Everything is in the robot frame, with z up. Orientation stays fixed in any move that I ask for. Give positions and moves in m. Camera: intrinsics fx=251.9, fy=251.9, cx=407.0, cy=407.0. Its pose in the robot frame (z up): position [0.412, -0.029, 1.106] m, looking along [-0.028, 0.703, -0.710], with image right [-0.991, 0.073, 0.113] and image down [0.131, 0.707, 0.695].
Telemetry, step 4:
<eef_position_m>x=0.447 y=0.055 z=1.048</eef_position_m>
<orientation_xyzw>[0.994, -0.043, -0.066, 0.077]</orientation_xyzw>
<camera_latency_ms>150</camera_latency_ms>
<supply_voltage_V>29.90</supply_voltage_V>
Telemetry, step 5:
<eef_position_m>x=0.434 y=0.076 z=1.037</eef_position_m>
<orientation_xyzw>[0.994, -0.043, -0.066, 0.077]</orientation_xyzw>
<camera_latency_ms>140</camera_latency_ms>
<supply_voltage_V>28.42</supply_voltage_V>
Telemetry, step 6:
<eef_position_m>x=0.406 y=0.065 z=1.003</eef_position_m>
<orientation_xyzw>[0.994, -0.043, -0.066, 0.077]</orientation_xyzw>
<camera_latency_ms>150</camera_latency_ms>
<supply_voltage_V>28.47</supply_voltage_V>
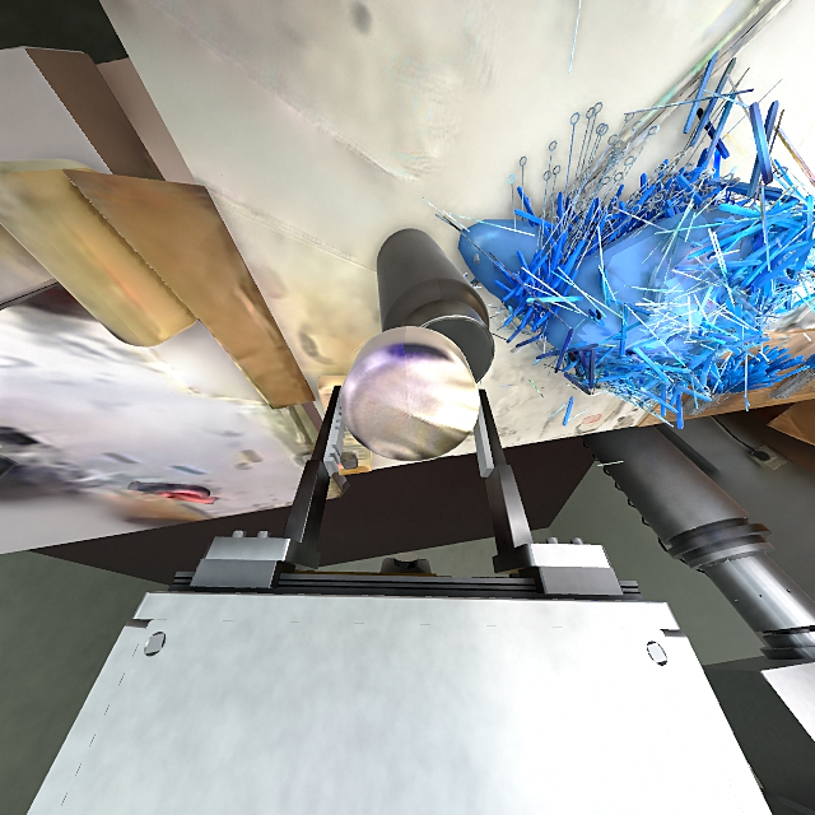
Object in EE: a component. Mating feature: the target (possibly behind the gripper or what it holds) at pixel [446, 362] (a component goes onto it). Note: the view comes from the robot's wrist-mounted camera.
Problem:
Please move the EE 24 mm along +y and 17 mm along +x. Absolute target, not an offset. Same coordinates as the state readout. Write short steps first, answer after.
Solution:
Now at x=0.406 y=0.065 z=1.003
Move by x=0.017 y=0.024 z=0.000
x: 0.406 + 0.017 = 0.423
y: 0.065 + 0.024 = 0.089
z: 1.003 + 0.000 = 1.003
So: x=0.423 y=0.089 z=1.003

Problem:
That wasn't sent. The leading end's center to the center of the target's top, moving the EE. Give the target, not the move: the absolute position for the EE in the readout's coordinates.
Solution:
x=0.382 y=0.061 z=0.990
